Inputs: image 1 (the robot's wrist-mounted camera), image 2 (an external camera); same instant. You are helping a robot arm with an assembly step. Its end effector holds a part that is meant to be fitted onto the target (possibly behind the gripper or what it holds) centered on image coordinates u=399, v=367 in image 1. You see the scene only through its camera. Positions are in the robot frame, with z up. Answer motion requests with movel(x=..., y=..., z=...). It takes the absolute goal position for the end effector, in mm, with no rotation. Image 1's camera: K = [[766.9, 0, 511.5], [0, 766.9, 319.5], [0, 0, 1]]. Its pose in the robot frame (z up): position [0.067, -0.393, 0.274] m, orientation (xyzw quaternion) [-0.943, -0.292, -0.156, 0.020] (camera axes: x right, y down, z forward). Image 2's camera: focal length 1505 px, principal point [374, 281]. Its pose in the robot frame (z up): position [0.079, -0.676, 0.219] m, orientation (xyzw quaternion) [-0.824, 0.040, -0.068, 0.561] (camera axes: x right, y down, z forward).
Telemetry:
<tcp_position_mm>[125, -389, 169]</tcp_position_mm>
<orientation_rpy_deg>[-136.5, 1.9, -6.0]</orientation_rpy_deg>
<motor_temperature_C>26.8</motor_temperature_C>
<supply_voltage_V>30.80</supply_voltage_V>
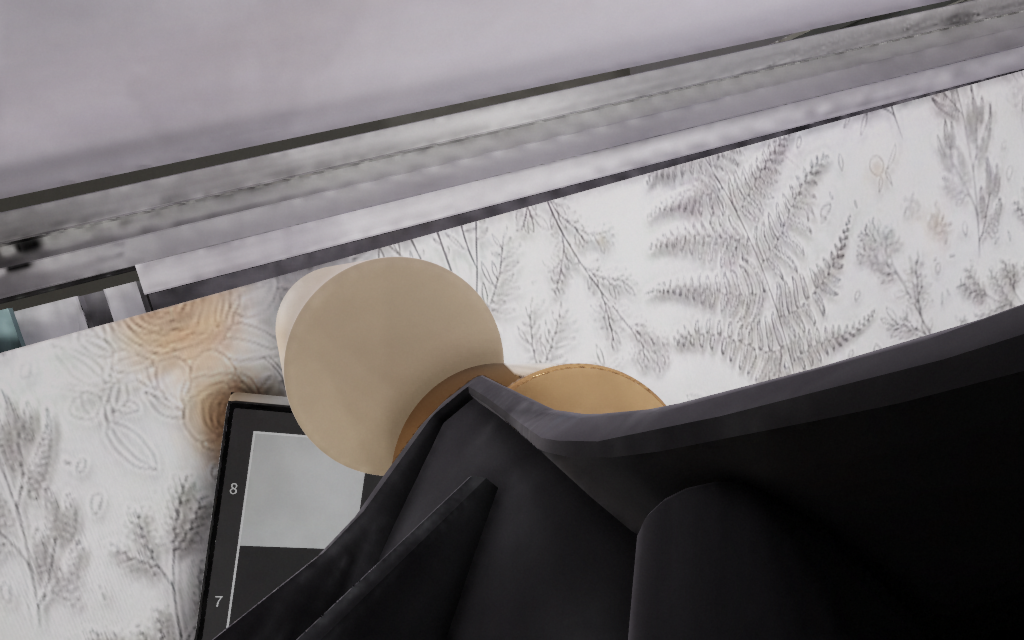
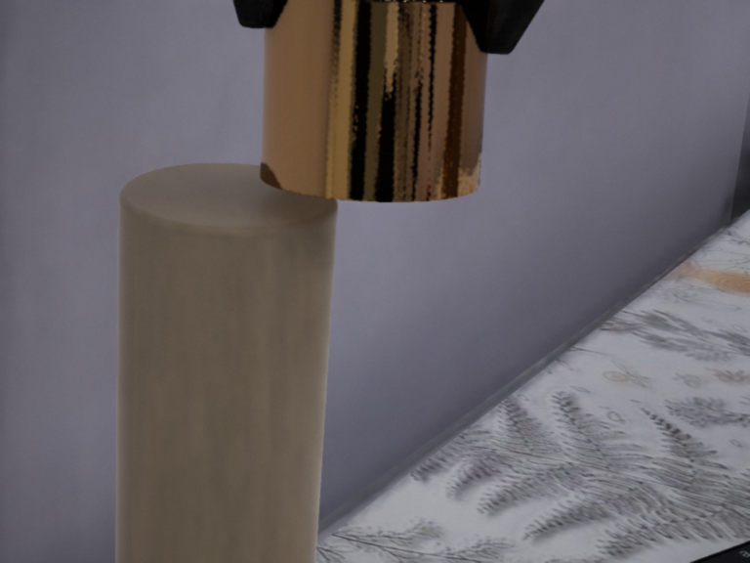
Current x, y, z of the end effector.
[125, -389, 169]

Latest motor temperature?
26.8 C

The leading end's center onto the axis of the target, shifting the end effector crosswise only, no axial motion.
movel(x=98, y=-383, z=169)
